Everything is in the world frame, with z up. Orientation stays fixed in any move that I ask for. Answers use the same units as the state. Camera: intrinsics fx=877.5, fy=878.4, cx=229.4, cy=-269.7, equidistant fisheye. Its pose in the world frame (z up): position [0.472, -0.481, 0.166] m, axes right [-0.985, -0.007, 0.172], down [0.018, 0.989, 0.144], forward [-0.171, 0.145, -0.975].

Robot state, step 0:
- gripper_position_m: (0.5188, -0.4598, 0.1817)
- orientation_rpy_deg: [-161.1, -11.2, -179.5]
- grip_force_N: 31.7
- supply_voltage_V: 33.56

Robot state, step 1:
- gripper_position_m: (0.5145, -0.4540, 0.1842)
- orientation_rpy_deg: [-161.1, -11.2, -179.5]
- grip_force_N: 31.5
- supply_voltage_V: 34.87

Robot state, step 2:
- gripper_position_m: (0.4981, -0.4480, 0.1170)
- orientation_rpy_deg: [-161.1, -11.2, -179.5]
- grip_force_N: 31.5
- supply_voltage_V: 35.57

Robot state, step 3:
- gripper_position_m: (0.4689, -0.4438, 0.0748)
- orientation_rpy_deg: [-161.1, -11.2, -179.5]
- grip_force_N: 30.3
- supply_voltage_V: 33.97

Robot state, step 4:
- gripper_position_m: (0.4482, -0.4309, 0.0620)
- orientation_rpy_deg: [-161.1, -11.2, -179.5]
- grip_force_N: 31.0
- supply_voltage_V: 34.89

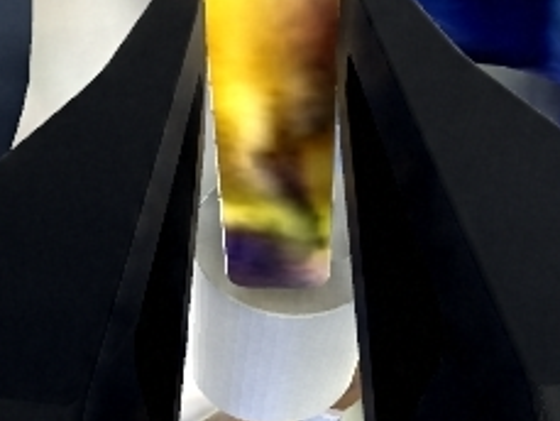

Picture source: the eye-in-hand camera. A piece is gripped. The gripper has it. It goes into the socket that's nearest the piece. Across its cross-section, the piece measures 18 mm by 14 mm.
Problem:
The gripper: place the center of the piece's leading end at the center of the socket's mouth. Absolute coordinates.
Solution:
(0.4431, -0.4282, 0.0518)
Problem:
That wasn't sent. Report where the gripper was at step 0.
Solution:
(0.5188, -0.4598, 0.1817)
